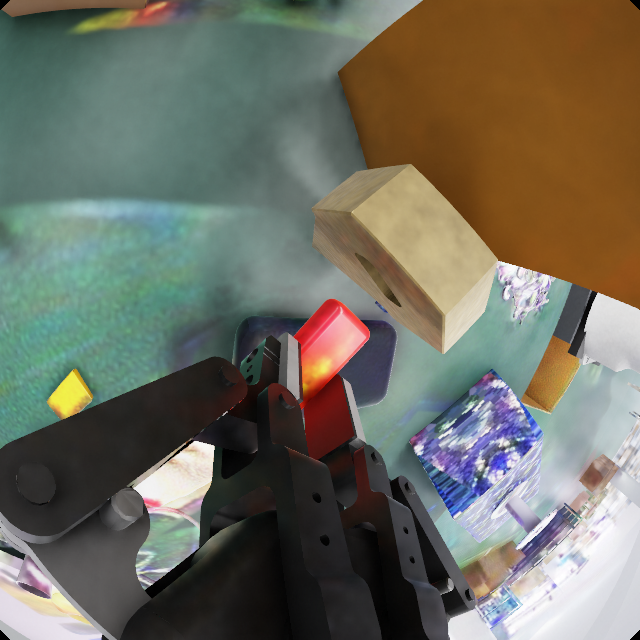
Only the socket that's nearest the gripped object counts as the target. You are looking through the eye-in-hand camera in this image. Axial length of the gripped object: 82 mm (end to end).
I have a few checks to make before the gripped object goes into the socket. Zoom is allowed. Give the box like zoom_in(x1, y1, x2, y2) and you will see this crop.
zoom_in(270, 240, 470, 440)
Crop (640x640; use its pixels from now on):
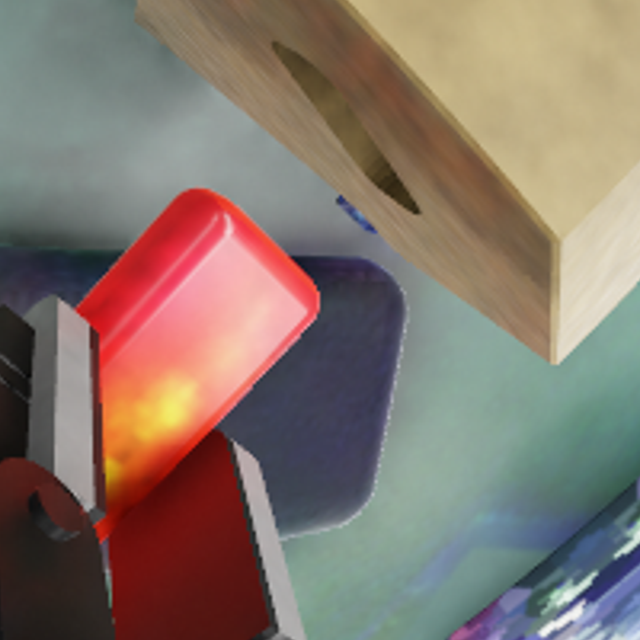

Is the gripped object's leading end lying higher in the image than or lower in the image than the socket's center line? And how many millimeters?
lower, 3 mm

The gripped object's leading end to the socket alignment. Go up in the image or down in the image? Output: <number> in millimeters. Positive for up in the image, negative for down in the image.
3

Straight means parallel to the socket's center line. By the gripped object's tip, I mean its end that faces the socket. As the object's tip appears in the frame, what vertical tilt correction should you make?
Tip tilted down

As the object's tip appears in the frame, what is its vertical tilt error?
Tip tilted up

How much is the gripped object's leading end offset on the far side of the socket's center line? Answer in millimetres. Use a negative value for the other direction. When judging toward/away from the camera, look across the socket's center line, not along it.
-2

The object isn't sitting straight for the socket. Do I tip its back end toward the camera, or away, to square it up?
Toward

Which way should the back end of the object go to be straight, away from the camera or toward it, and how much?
Toward the camera, 3 degrees.

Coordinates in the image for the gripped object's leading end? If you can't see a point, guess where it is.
(268, 237)

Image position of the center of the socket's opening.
(347, 130)

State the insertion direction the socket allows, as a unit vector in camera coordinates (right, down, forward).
[0.74, -0.67, -0.01]

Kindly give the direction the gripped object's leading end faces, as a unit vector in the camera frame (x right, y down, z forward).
[0.67, -0.74, -0.05]

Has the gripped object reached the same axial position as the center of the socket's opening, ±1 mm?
no

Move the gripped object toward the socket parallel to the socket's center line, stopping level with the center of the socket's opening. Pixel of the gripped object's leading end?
(367, 146)

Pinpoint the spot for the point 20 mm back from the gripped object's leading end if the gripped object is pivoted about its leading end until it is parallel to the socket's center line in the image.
(153, 341)
